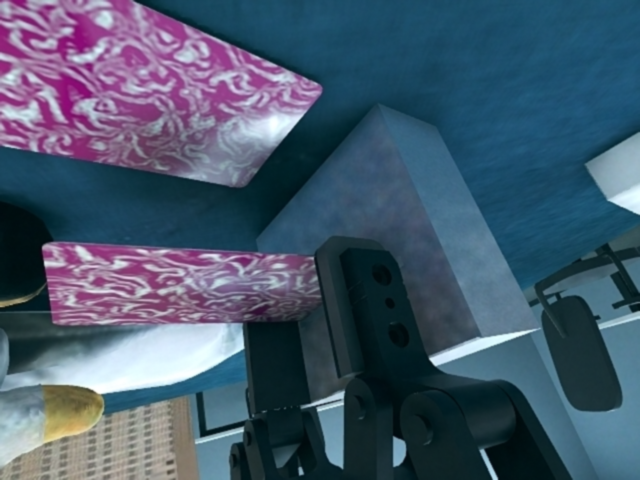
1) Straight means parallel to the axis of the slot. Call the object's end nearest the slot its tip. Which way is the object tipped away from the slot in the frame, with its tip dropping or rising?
dropping
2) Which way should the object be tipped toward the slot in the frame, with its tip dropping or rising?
rising
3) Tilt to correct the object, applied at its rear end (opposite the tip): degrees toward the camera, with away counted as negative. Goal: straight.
7°
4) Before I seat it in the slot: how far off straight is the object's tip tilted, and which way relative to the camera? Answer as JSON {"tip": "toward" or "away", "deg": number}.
{"tip": "toward", "deg": 7}
